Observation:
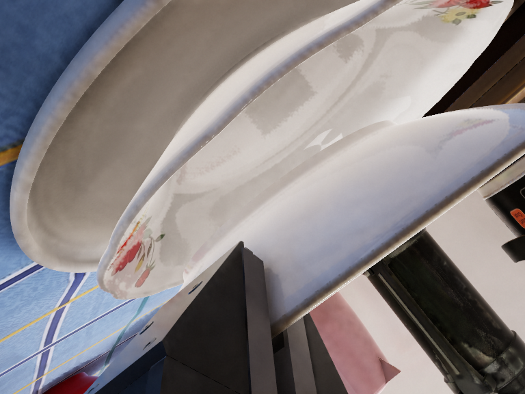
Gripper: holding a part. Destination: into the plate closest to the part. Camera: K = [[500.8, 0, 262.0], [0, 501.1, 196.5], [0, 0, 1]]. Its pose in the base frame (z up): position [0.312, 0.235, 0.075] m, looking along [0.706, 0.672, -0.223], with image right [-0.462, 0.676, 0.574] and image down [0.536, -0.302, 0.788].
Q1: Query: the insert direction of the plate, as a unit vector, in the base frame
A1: [0.00, 0.00, -1.00]
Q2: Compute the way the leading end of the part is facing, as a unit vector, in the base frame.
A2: [0.00, 0.00, -1.00]
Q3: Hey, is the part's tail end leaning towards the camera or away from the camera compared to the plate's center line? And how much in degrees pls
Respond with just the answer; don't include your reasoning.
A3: 0°
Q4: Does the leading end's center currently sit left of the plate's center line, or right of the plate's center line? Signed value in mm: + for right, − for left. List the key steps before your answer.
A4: Leading end at [291, 205], plate at [313, 163]
Gap along the axis ≈ 9.6 mm
Pushed straight in, it lands at [276, 185]
Its miss has a component of 42.5 px left
Scale that way ≈ 2.63 px/mm
Offset = 42.5 / 2.63 = 16.2 mm
=> -16.2
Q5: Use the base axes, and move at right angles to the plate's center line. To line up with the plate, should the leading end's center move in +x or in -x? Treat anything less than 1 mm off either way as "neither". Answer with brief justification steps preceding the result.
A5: Move right ≈ 16.2 mm, along [-0.75, 0.67, 0.00]
Move away from the camera ≈ 8.9 mm, along [0.67, 0.75, 0.00]
x: 16.2 × -0.75 + 8.9 × 0.67 = -6.2 mm
=> -x
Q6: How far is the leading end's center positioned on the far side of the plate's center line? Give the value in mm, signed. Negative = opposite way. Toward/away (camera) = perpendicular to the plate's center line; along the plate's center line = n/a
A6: -8.9
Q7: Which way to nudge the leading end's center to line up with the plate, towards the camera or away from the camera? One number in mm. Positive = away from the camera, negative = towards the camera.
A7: 8.9
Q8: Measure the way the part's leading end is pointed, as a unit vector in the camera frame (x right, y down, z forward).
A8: [-0.57, -0.79, 0.22]
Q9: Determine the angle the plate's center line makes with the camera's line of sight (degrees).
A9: 78°
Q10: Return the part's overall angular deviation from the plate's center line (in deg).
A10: 0°
